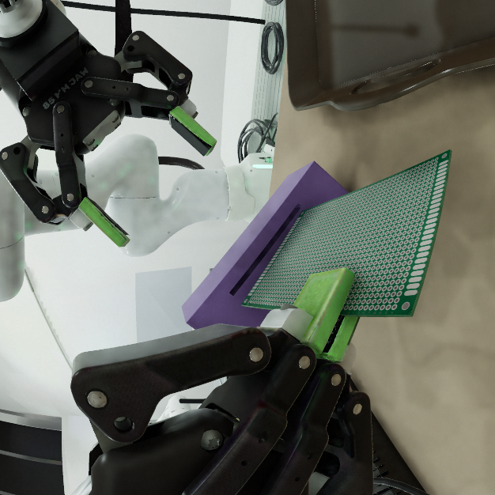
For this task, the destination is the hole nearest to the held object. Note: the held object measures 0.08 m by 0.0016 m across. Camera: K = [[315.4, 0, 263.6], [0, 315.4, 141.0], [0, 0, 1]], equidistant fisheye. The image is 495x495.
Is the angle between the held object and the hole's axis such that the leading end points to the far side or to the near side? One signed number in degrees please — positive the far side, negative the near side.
-11
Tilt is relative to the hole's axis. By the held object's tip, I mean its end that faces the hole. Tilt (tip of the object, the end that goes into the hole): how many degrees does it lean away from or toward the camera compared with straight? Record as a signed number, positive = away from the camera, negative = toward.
-11°
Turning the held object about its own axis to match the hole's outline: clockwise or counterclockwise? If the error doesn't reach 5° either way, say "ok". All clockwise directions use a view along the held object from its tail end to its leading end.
ok
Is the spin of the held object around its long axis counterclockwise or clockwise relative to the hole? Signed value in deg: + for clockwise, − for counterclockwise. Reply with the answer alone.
0
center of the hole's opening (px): (267, 248)
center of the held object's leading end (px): (274, 255)
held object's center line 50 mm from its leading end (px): (323, 246)
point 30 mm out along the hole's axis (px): (282, 249)
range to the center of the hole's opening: 22.5 cm
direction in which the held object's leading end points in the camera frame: [-0.48, 0.39, 0.79]
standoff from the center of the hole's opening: 15.6 mm
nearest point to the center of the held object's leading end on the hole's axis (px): (274, 248)
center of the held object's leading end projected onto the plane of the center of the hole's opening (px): (267, 254)
